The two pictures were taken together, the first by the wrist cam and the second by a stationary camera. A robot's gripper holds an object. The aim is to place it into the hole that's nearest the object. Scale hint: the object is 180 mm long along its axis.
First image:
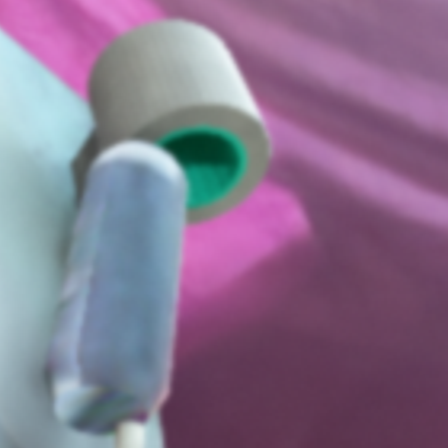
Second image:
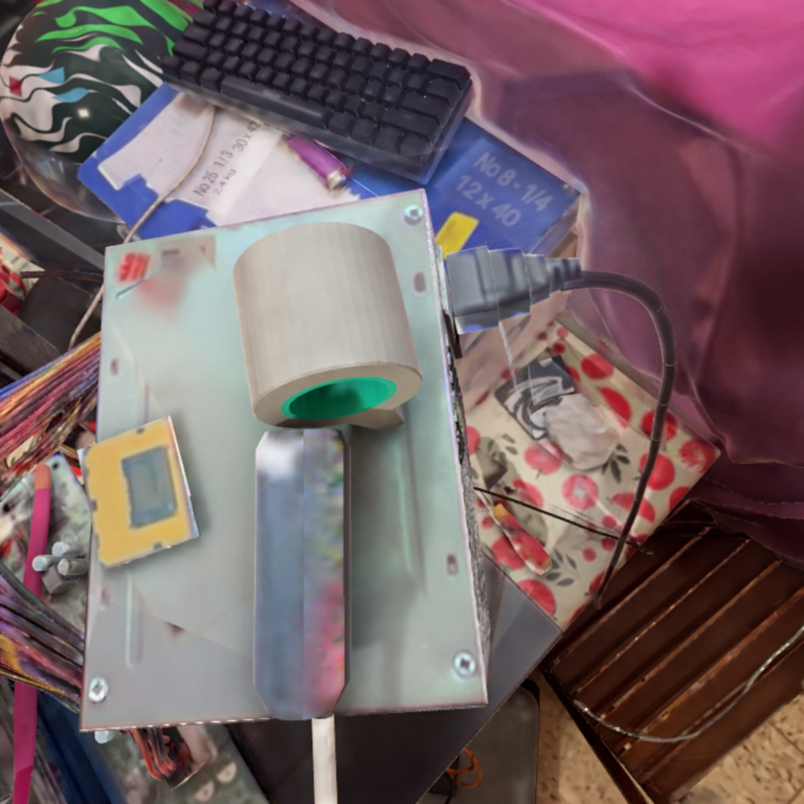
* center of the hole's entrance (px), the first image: [192, 169]
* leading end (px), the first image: [138, 170]
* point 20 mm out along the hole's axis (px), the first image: [214, 233]
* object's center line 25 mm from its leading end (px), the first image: [129, 251]
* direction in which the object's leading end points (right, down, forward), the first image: [0.14, -0.64, 0.76]
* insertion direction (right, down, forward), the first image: [-0.13, -0.67, 0.74]
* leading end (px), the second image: [304, 427]
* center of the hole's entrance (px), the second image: [339, 400]
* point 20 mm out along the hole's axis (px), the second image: [356, 486]
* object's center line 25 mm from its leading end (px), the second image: [305, 534]
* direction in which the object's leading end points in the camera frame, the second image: [-0.03, -0.99, 0.11]
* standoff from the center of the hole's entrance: 1.8 mm
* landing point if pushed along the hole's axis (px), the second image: [302, 420]
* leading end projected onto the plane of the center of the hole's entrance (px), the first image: [137, 165]
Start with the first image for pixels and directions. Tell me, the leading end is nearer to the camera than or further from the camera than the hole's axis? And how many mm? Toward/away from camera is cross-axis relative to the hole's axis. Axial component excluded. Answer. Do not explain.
7.0 mm nearer
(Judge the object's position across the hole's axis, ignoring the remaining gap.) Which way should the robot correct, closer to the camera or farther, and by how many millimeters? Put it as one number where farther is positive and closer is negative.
+7.0 mm
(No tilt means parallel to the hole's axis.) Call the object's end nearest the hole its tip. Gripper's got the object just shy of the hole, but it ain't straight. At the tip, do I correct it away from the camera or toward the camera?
Toward
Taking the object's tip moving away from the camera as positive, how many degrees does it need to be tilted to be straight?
-7°
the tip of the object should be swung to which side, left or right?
left
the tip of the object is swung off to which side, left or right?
right
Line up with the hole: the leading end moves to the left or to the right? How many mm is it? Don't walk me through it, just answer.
11.5 mm right
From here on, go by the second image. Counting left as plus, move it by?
-9.2 mm
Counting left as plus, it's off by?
9.2 mm
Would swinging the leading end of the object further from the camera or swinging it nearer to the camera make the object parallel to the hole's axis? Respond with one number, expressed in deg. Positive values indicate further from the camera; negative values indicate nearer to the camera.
13
